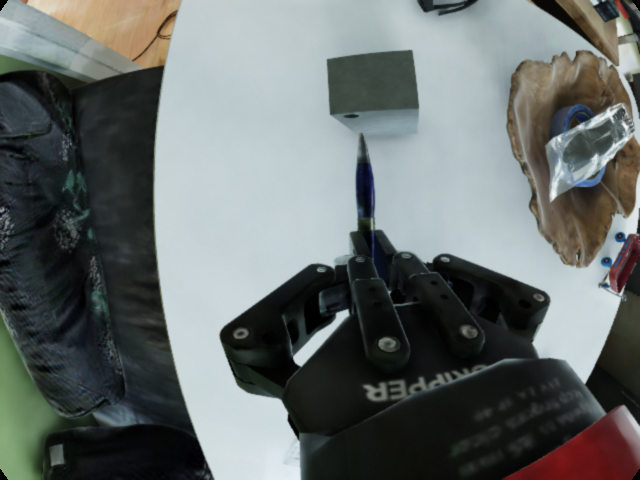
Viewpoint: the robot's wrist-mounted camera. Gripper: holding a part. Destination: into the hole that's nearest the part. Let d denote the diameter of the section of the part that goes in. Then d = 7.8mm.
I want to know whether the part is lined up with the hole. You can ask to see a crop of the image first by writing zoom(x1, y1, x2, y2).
zoom(310, 110, 410, 210)
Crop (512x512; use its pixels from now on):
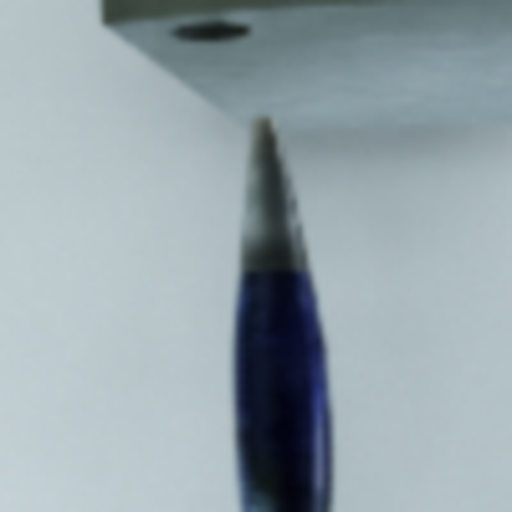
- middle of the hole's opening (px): [210, 31]
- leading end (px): [263, 117]
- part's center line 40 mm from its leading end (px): [283, 453]
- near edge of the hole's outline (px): [209, 22]
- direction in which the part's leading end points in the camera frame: [-0.06, -0.99, -0.15]
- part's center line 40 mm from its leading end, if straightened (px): [277, 452]
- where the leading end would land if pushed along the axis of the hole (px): [258, 33]
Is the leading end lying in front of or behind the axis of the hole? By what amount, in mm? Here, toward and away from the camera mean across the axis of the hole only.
Hard to tell from this view: somewhere between 3.0 mm in front and 8.0 mm behind. A closer look or another angle would help.
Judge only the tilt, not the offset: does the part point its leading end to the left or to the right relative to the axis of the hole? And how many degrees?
left, 1°
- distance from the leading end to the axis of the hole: 5.8 mm
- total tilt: 3°
